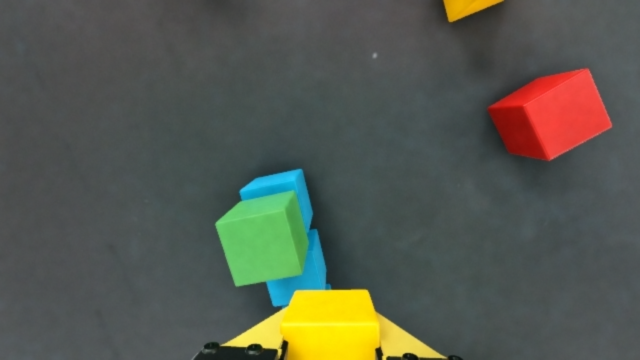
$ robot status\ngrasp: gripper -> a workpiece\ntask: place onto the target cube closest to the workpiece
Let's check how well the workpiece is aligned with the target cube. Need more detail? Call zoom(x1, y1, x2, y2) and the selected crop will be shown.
zoom(160, 80, 440, 360)
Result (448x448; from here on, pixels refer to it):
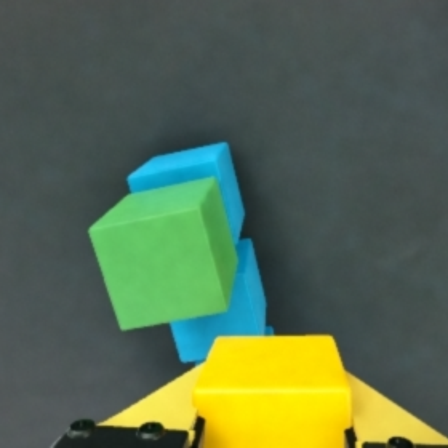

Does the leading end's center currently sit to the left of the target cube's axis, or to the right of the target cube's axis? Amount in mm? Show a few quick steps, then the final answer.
Leading end at (275, 395), target cube at (211, 319)
Gap along the axis ≈ 36.6 mm
Pushed straight on, it lands at (276, 313)
Its miss has a component of 63.1 px to the right
Scale that way ≈ 2.96 px/mm
Offset = 63.1 / 2.96 = 21.3 mm
Answer: Right, 21.3 mm

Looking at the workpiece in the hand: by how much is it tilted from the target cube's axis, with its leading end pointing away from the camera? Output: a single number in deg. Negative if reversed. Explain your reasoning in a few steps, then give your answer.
If it were straight, the workpiece would be seen about 41° from end-on
It's seen about 25° from end-on
Its back end leans 41 - 25 = 16° nearer to the camera, so its leading end points further from the camera
Answer: 16

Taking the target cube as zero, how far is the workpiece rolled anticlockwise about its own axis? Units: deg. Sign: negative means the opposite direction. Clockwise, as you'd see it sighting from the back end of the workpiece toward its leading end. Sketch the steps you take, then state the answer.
Across its leading end, its midline runs from (216, 395) to (335, 395)
Matched to the target cube, that would run from (217, 405) to (334, 385)
So it's rolled about 10° clockwise
Answer: -10

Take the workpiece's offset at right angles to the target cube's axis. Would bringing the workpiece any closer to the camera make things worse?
Yes

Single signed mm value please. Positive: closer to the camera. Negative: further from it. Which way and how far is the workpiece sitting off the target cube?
6.0

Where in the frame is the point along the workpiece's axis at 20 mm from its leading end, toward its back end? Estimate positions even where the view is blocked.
(274, 442)

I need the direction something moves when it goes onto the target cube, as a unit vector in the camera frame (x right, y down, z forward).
[0.05, -0.22, 0.97]

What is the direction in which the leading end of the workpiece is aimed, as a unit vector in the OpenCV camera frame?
[0.06, 0.07, 1.00]
